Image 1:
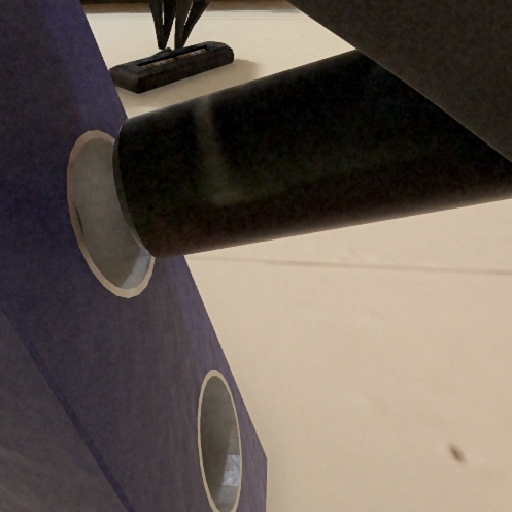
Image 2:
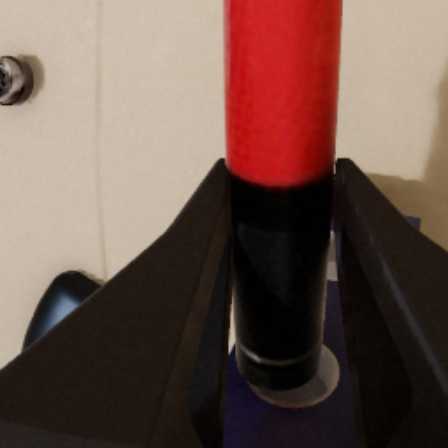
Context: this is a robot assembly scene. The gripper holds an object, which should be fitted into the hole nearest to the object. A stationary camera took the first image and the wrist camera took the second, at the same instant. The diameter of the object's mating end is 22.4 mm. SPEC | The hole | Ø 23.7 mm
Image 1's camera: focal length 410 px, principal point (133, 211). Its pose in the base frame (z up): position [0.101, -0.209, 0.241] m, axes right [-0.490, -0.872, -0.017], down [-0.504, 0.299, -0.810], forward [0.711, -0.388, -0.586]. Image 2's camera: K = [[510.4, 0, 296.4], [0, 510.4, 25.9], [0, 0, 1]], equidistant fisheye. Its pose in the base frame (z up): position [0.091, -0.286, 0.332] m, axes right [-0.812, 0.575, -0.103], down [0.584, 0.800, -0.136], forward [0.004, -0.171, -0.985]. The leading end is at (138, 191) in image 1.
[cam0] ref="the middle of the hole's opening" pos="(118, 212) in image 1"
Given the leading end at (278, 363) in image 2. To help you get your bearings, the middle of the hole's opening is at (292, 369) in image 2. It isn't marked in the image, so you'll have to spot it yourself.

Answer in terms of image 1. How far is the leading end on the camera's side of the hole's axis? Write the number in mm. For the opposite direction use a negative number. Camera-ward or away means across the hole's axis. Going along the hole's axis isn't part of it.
-3.1
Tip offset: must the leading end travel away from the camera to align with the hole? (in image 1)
No
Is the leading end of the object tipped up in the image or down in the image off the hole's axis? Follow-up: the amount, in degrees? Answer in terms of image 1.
Up, 2°
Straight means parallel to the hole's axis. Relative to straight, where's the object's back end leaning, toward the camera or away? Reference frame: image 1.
It's leaning away from the camera.
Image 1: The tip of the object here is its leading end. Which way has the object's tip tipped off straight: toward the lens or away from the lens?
Toward the lens, by 6°.
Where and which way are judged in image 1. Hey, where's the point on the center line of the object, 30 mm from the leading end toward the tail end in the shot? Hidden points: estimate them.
(343, 142)
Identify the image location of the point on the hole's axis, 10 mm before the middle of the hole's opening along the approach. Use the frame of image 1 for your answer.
(177, 197)
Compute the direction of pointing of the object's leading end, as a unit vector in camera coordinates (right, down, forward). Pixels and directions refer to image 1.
[-0.92, 0.20, 0.34]
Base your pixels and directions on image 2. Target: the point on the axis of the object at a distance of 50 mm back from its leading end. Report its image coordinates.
(279, 218)
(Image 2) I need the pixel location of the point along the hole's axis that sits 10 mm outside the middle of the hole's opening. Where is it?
(294, 349)
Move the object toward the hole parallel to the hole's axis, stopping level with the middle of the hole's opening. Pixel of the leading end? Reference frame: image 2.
(277, 368)
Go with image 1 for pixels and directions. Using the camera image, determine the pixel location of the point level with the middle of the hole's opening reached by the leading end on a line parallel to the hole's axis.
(122, 195)
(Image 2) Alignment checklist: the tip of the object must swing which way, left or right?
left
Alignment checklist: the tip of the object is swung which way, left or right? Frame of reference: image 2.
right
